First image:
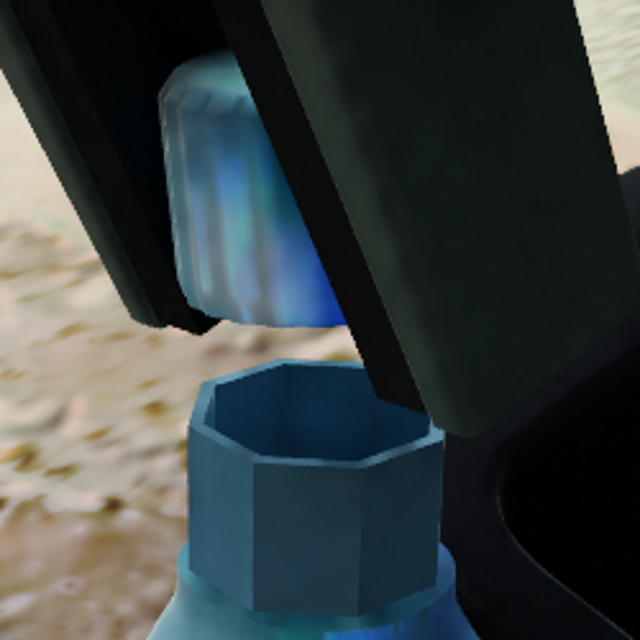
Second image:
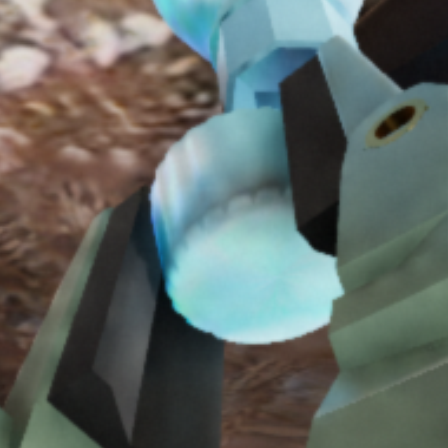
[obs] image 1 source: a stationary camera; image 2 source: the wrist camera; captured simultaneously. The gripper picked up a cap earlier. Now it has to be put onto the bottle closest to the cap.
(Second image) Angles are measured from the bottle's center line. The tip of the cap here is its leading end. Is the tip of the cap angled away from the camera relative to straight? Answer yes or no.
yes

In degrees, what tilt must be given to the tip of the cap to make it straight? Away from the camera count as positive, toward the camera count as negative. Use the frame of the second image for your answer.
-6°

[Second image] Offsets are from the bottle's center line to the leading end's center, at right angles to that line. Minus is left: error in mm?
-10 mm

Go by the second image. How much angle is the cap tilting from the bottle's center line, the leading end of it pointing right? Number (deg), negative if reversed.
-6

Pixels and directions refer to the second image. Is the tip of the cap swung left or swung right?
It's swung left.

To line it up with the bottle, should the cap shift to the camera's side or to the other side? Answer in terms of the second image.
the camera's side
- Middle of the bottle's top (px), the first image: [319, 410]
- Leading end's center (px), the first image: [354, 273]
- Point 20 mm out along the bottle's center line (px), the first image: [323, 218]
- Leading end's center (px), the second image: [249, 189]
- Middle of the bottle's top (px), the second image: [295, 99]
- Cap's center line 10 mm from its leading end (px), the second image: [262, 231]
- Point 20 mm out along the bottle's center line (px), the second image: [315, 179]
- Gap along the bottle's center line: 18 mm
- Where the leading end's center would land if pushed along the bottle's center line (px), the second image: [238, 114]
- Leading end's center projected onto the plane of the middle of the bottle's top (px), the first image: [348, 456]
